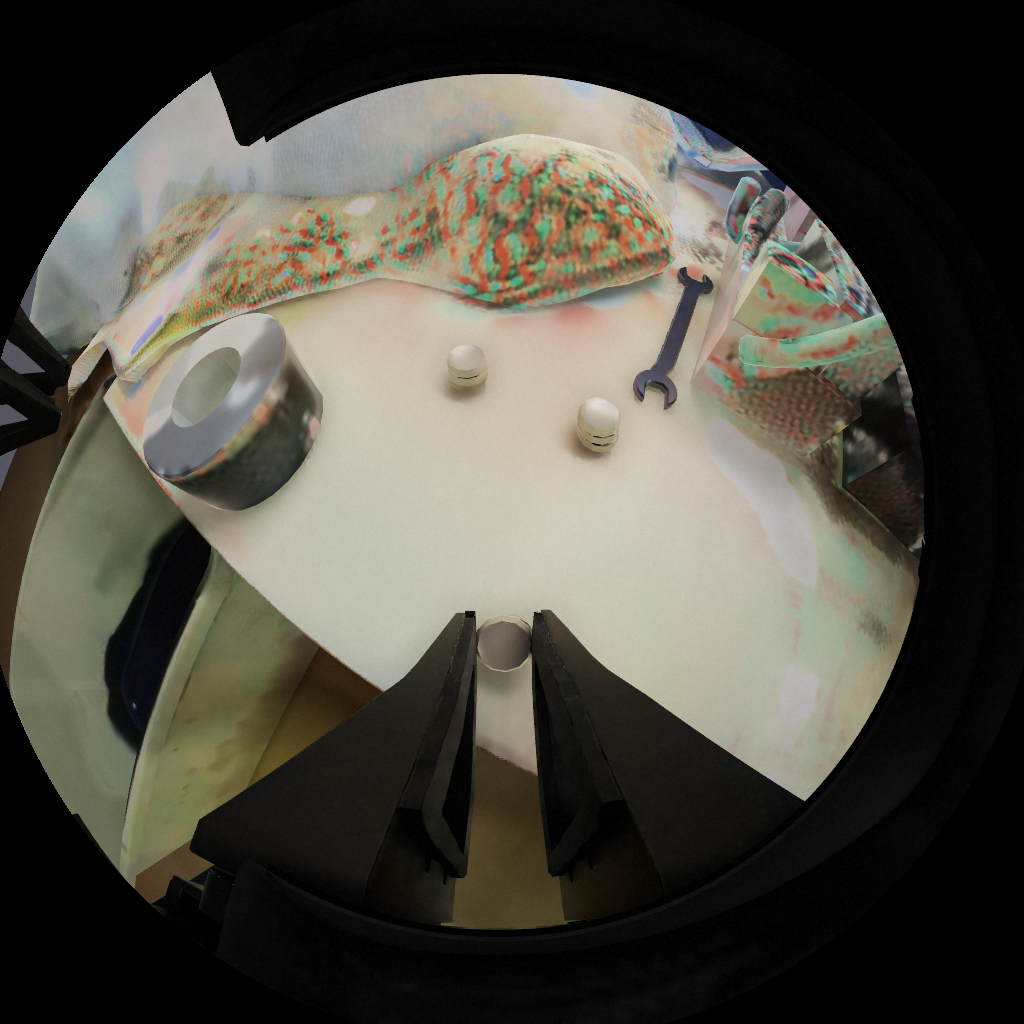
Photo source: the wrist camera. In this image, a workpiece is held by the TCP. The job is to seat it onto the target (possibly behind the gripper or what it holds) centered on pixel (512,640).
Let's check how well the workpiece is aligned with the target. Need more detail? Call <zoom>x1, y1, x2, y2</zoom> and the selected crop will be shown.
<zoom>450, 580, 570, 700</zoom>
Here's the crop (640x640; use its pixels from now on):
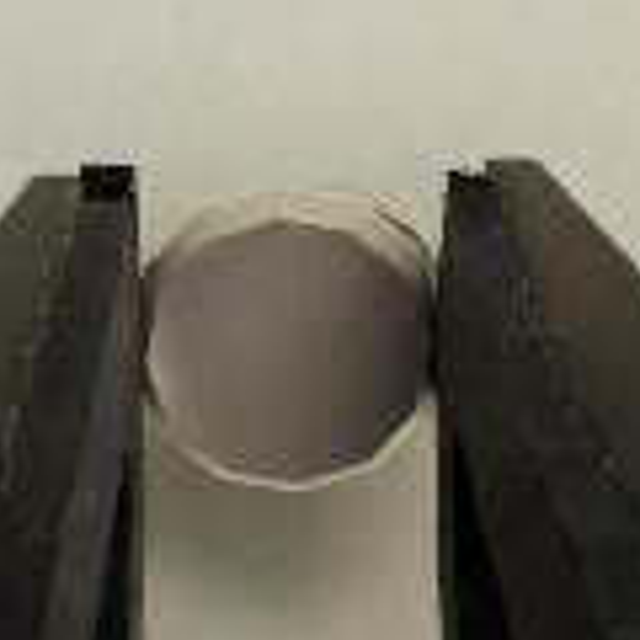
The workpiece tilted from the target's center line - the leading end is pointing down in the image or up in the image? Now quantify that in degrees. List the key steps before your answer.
Leading end at [287, 328]
10 mm back along its center line: [290, 389]
If it were straight, that would be at [287, 335]
The difference has a component of 54.1 px down in the image
At about 20.61 px/mm, that's 54.1 / 20.61 = 2.6 mm
Its tail end leans asin(2.6 / 10) = 15° that way, so its leading end points up in the image
Answer: up, 15°
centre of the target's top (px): [333, 322]
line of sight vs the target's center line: 2°
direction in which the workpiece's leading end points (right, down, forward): [-0.04, 0.05, 1.00]
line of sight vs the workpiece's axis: 17°
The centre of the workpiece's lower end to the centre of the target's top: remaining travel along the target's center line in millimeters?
Unclear from nearly end-on: about 1 to 13 mm. A side view would settle it.
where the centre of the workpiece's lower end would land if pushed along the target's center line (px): [286, 322]
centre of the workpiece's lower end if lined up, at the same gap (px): [337, 328]
